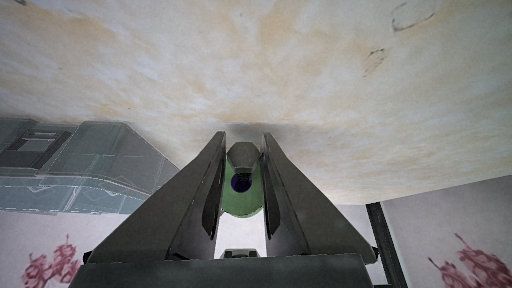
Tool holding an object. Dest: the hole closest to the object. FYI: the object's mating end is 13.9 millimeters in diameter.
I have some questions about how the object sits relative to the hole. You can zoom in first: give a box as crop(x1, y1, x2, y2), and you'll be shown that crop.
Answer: crop(190, 110, 290, 210)
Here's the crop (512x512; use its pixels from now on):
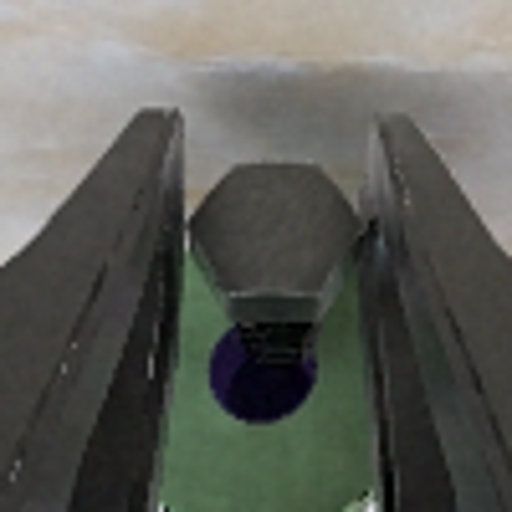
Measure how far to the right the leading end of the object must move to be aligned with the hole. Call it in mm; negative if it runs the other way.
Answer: -4.4
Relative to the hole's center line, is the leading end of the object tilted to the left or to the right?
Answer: Left
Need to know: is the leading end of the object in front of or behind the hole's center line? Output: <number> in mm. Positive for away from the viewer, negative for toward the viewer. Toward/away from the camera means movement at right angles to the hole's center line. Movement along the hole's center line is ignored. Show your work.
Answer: Leading end at (282, 333), hole at (262, 368)
Gap along the axis ≈ 1.4 mm
Pushed straight in, it lands at (282, 336)
Its miss has a component of 26.9 px away from the viewer
Scale that way ≈ 5.82 px/mm
Offset = 26.9 / 5.82 = 4.6 mm
So: 4.6
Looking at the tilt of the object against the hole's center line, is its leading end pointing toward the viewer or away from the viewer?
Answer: Toward
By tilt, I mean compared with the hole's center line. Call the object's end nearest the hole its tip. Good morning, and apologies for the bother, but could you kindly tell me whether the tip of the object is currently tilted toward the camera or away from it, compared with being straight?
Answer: Toward
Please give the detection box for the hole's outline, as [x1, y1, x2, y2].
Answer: [212, 320, 311, 418]
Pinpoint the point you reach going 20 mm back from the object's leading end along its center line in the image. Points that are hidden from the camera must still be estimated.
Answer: (279, 274)
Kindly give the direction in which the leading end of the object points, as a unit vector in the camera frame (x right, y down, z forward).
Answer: [-0.04, 0.60, 0.80]
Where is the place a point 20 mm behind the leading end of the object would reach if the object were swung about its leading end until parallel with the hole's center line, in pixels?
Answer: (275, 292)
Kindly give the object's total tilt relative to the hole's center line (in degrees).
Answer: 9
